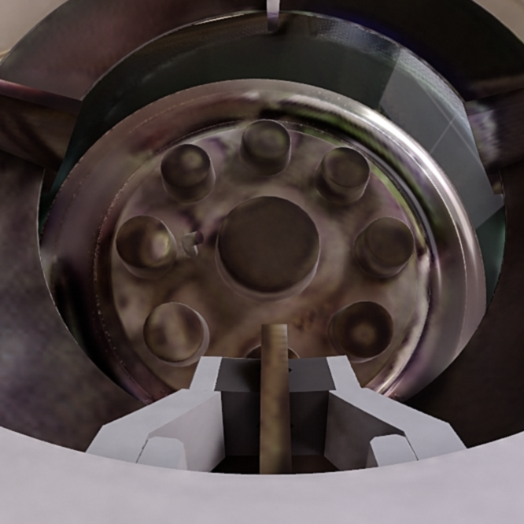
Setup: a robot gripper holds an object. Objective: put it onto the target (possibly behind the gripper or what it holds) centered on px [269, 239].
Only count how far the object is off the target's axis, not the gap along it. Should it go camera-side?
Yes.

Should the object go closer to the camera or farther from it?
Closer

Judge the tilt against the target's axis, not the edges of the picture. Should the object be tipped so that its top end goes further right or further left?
right

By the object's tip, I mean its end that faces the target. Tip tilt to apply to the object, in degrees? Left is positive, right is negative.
+4°

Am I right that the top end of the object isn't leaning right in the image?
Yes

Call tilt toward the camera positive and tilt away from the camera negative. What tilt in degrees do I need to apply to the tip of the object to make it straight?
+2°

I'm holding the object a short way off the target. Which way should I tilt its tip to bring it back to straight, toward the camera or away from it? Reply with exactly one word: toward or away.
toward

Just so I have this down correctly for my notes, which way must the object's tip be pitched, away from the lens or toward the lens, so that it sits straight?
Toward
